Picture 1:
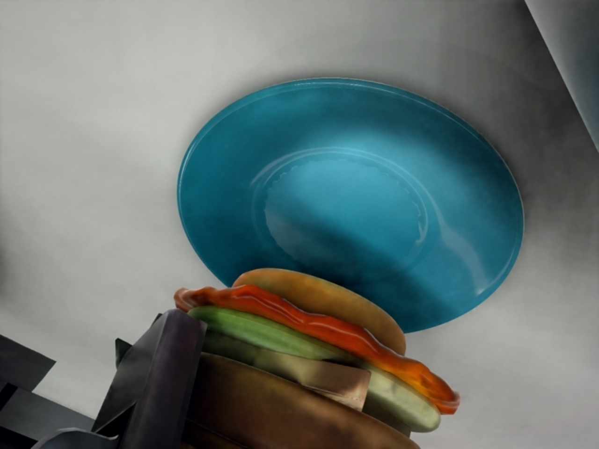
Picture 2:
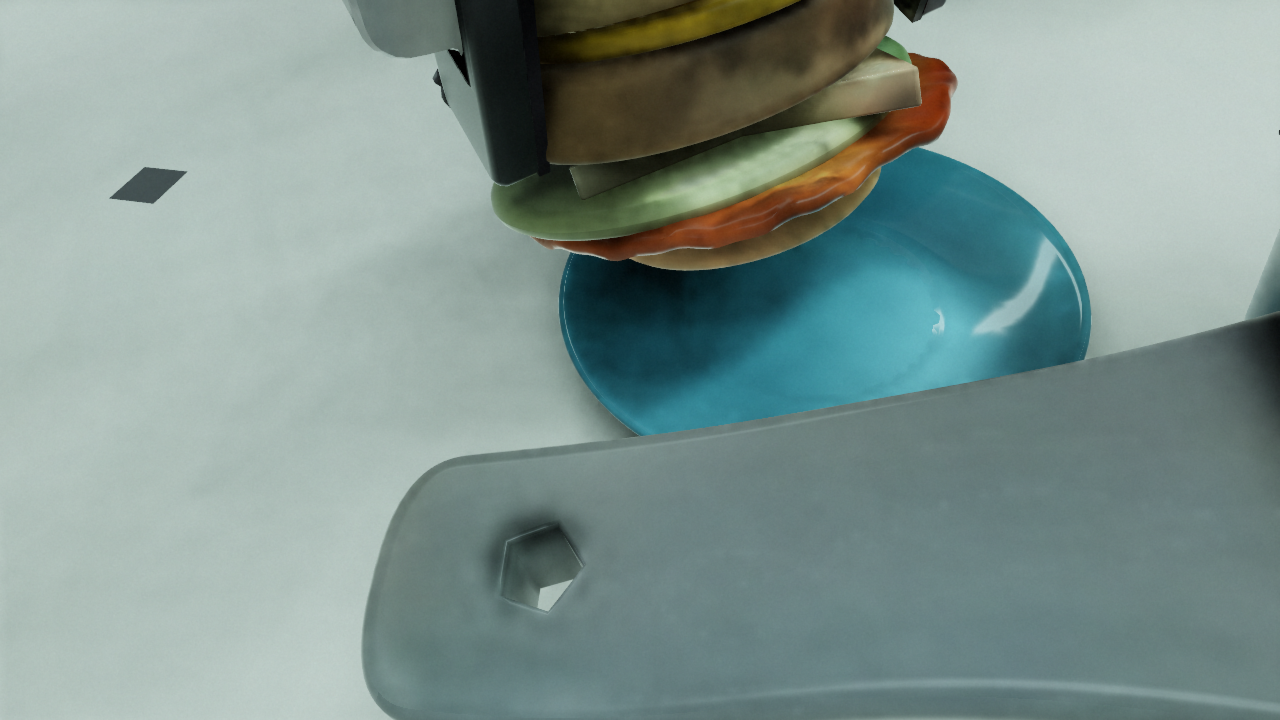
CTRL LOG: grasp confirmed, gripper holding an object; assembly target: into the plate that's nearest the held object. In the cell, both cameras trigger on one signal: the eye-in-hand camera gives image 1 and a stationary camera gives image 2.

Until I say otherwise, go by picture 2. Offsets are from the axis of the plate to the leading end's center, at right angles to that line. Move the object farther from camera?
No
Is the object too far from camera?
Yes
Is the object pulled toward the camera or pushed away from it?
pushed
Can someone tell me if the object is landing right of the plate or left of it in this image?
It's landing left of it.
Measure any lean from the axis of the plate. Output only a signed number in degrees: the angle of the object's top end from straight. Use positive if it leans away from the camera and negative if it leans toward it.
11
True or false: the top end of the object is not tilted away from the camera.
False
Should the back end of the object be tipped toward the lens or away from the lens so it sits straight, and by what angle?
Toward the lens, 11°
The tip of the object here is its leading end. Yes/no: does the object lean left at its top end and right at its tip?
yes
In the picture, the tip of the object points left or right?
right
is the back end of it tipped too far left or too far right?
left
